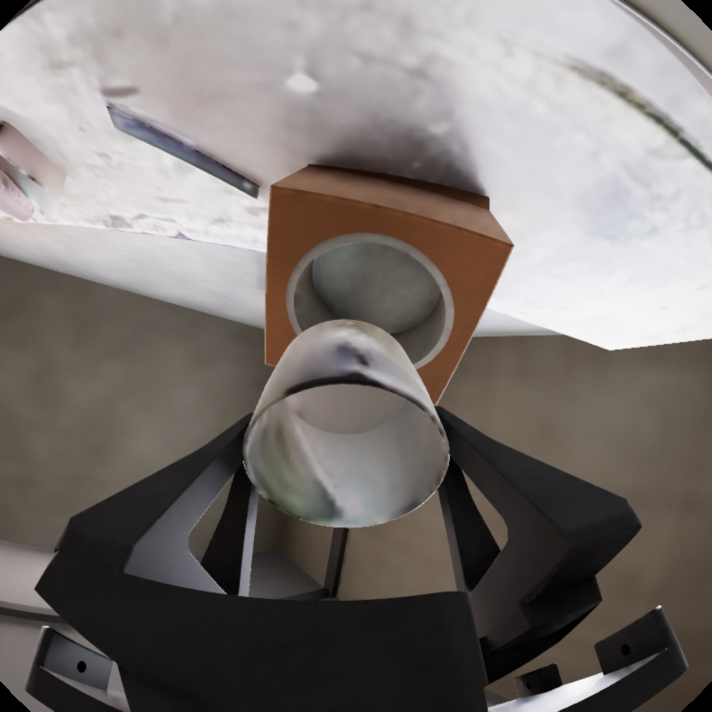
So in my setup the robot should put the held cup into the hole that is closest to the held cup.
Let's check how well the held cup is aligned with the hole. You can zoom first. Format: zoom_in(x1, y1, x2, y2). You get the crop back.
zoom_in(140, 110, 570, 540)
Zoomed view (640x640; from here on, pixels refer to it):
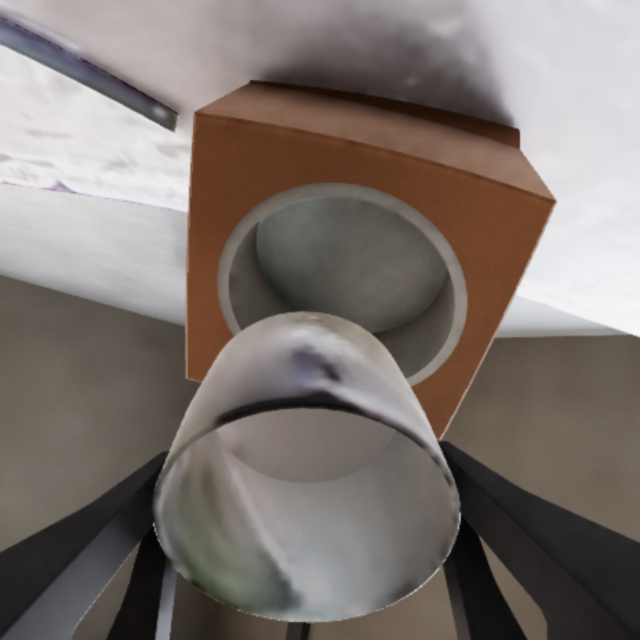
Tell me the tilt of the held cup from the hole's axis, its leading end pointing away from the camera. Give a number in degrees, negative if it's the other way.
16
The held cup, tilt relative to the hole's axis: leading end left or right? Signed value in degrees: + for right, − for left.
-8
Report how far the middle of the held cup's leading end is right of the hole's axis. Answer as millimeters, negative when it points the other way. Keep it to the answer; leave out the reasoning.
-2.9
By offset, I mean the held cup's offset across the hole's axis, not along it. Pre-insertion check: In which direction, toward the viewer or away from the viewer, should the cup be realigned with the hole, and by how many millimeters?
Toward the viewer, 22.8 mm
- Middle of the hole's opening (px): [340, 305]
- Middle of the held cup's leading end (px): [306, 404]
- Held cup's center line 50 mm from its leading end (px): [308, 528]
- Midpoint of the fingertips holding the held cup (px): [305, 468]
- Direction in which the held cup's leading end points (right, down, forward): [-0.03, -0.45, 0.89]
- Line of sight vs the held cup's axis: 31°
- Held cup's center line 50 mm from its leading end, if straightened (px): [267, 557]
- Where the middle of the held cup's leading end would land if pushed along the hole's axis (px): [317, 360]
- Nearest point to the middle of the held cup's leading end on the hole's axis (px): [330, 347]
